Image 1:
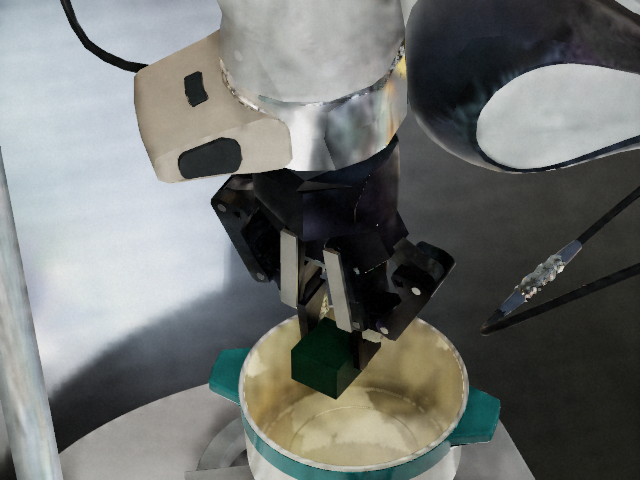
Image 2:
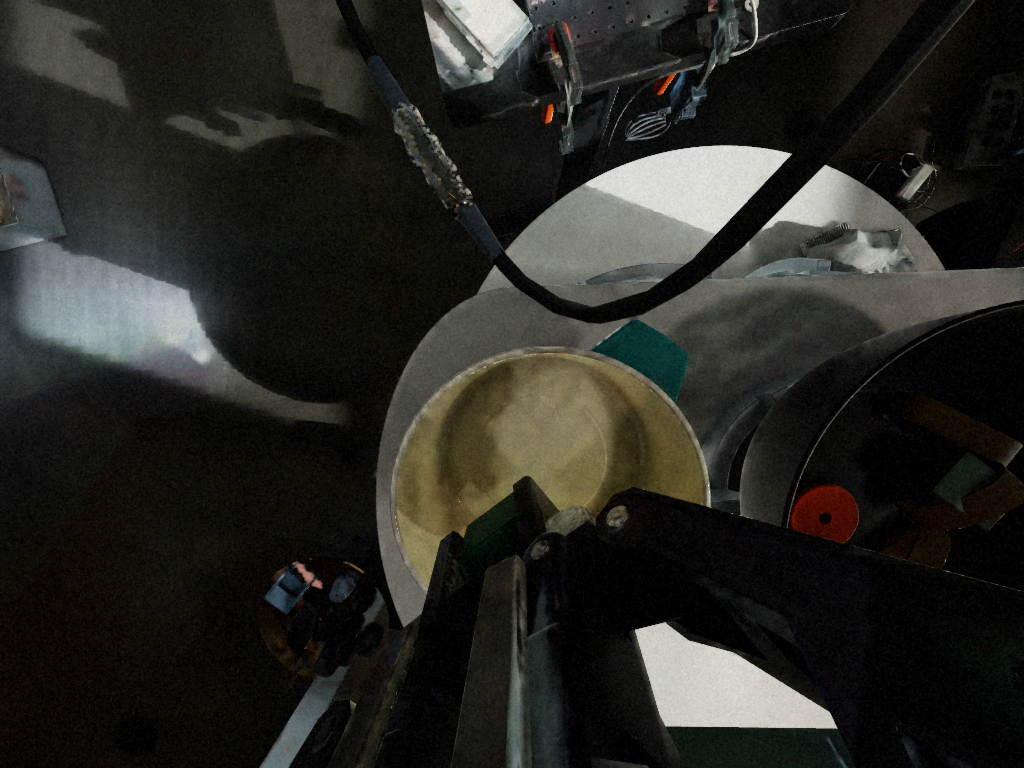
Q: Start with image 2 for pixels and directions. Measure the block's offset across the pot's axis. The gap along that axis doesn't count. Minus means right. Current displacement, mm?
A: 10 mm

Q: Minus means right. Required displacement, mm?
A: -10 mm

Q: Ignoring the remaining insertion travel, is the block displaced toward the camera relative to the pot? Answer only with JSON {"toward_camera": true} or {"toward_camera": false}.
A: {"toward_camera": false}

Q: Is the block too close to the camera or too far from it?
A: Too far
